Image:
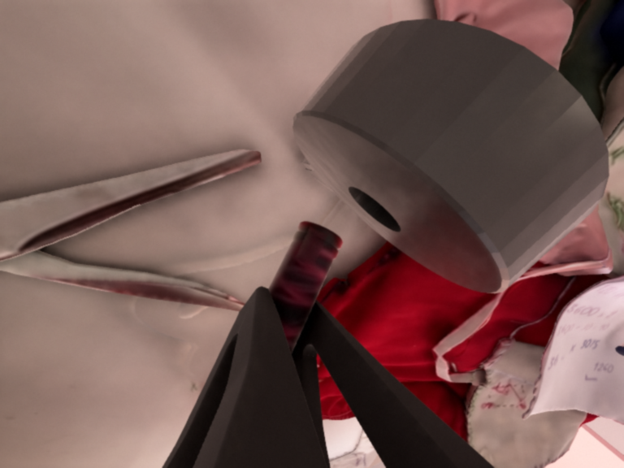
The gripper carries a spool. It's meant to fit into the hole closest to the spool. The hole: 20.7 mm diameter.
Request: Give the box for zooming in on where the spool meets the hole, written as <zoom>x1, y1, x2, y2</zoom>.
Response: <zoom>210, 120, 470, 380</zoom>
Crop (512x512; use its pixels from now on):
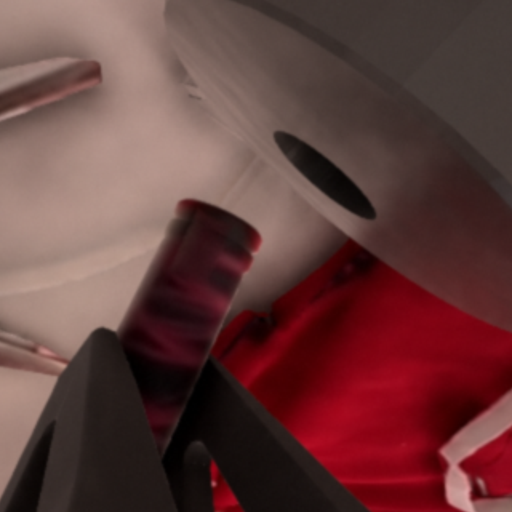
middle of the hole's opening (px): (321, 176)
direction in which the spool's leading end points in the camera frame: [0.43, -0.89, 0.15]
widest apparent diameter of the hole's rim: 133 px
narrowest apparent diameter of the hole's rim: 29 px
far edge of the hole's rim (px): (310, 182)

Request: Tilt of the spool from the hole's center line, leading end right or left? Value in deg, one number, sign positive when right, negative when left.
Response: -18

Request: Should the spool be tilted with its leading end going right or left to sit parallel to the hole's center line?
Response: right
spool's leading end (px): (221, 218)
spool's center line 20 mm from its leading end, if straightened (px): (152, 293)
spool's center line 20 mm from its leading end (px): (175, 315)

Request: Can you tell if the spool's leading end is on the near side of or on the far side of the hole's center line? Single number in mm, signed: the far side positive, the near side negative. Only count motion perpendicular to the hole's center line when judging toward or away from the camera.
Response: +8.4
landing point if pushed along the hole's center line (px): (281, 153)
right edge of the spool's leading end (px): (263, 237)

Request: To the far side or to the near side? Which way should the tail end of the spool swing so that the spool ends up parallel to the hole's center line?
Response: far side

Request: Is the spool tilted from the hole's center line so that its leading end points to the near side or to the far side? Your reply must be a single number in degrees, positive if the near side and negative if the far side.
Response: -14
